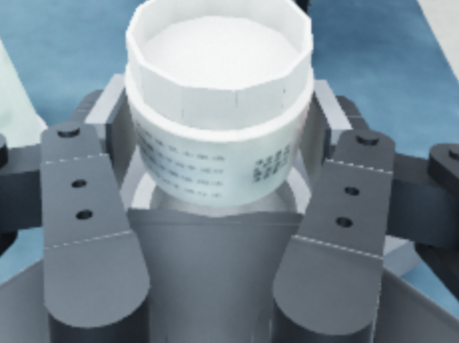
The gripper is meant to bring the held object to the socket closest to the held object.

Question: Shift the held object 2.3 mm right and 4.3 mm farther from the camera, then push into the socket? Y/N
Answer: Yes. It's already straight, so go ahead.
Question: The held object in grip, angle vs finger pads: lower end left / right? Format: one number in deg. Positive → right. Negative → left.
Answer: 0
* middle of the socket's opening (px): (223, 204)
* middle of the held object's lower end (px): (218, 142)
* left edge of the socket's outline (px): (149, 202)
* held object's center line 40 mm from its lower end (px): (220, 40)
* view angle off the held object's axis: 41 deg
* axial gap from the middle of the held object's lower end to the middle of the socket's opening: 38.1 mm
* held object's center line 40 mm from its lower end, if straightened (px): (220, 39)
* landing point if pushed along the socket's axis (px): (216, 214)
